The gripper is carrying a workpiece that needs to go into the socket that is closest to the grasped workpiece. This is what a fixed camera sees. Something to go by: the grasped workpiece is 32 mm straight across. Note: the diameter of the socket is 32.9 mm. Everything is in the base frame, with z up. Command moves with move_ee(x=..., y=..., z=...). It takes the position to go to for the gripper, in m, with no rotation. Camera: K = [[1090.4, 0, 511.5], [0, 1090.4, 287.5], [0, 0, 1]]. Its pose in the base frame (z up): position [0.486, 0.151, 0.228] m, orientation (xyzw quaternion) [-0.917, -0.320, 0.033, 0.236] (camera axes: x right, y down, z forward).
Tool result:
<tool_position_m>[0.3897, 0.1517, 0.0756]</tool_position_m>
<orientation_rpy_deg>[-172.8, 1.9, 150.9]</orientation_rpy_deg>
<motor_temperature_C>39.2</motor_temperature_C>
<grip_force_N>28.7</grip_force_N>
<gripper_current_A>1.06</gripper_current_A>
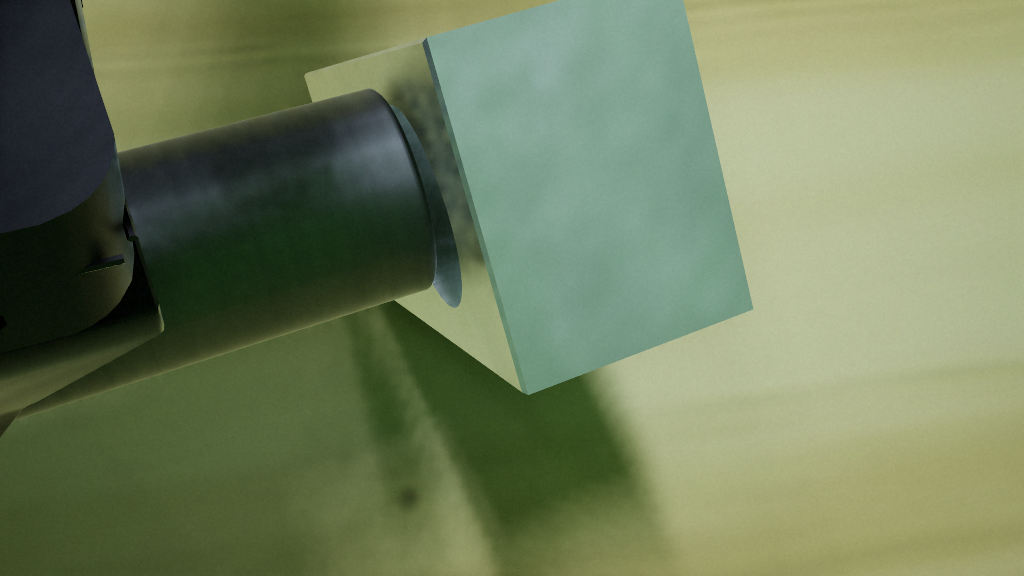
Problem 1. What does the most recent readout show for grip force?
28.7 N

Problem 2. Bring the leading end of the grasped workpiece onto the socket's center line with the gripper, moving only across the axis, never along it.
move_ee(x=0.3923, y=0.1503, z=0.0733)
